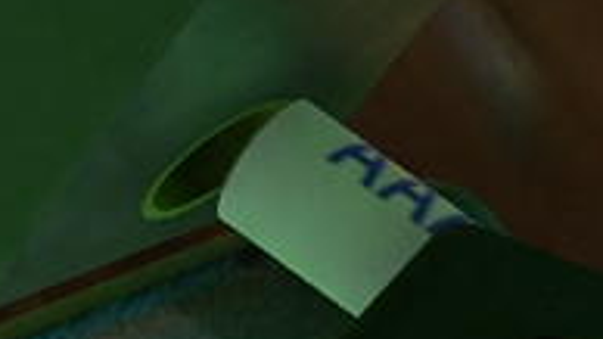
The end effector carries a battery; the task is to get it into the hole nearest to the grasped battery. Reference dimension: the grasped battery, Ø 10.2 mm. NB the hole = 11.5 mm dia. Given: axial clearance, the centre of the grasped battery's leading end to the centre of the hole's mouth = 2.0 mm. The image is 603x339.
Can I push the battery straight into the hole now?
Not yet. Swing the battery's rear end 16° left, pivoting on its leading end. Move the battery 2 mm left and 2 mm away from the camera. Then guide it straight in.
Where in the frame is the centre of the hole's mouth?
[219, 159]
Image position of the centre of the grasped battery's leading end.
[258, 155]
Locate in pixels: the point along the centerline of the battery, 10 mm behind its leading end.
[370, 236]
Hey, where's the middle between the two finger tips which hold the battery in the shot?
[492, 328]
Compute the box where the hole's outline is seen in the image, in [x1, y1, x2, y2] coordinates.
[153, 107, 286, 210]
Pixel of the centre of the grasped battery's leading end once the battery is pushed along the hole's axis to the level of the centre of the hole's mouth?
[241, 133]
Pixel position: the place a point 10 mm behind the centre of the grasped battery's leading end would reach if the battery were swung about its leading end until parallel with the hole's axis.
[341, 264]
